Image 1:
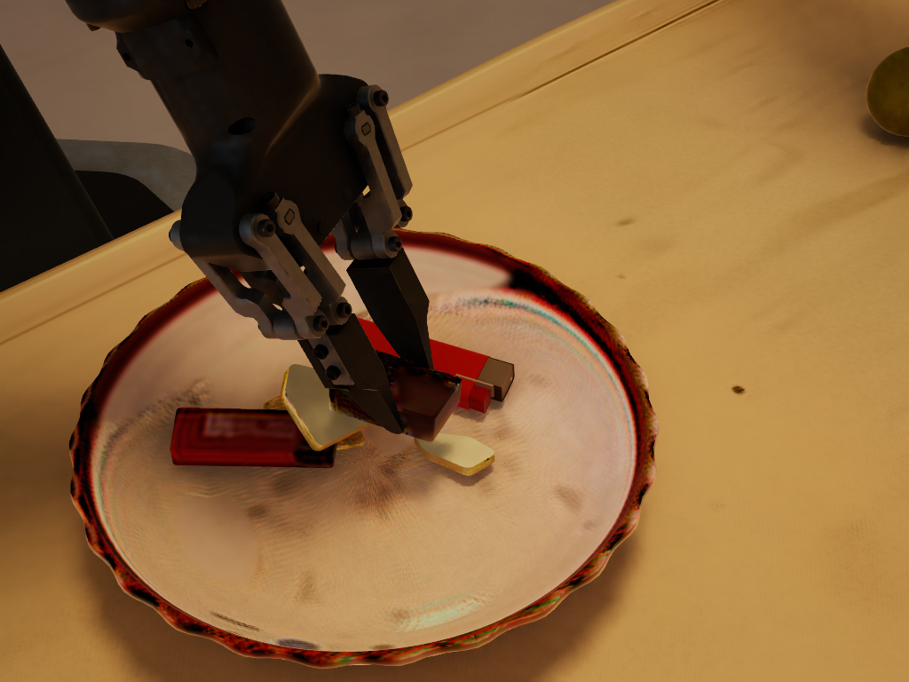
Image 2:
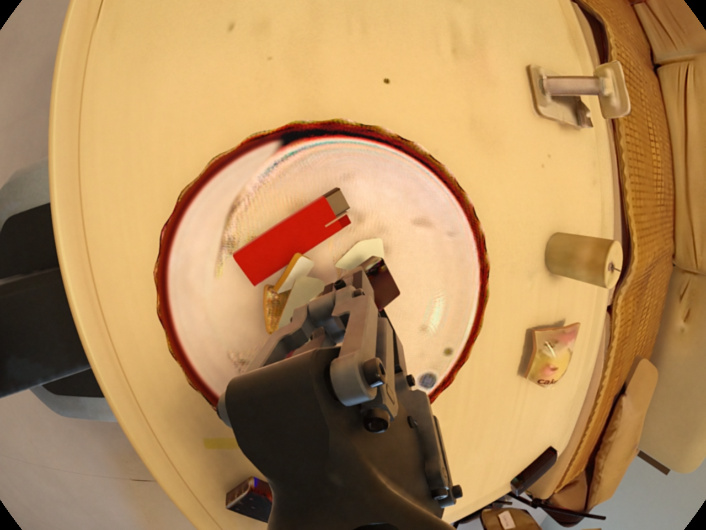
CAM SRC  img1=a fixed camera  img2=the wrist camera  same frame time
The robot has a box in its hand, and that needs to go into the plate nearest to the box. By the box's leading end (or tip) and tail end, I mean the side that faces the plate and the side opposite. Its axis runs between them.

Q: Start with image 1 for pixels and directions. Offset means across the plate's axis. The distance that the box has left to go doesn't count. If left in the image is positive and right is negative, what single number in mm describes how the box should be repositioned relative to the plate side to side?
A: +10.1 mm
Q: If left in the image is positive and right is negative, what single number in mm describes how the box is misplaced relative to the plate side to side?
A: -10.1 mm
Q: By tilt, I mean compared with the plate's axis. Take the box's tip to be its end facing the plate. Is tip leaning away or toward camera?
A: away
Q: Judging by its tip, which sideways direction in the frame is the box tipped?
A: Left
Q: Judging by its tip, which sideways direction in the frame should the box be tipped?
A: Right
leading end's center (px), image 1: (391, 403)
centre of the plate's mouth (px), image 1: (366, 411)
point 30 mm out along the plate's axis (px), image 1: (362, 355)
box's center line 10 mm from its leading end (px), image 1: (392, 385)
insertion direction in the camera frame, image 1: [0.01, 0.75, 0.66]
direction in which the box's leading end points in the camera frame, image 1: [-0.06, 0.73, 0.68]
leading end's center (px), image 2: (353, 295)
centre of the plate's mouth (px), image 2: (343, 307)
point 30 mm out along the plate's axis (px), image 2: (357, 325)
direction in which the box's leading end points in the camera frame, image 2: [-0.32, -0.13, 0.94]
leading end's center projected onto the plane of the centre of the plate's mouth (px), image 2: (352, 294)
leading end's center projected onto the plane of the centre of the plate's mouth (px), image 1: (392, 410)
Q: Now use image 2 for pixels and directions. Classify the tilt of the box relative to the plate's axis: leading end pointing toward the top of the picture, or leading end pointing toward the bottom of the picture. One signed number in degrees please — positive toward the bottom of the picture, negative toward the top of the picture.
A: 2
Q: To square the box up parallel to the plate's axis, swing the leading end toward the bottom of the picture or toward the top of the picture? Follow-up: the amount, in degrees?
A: 2° up
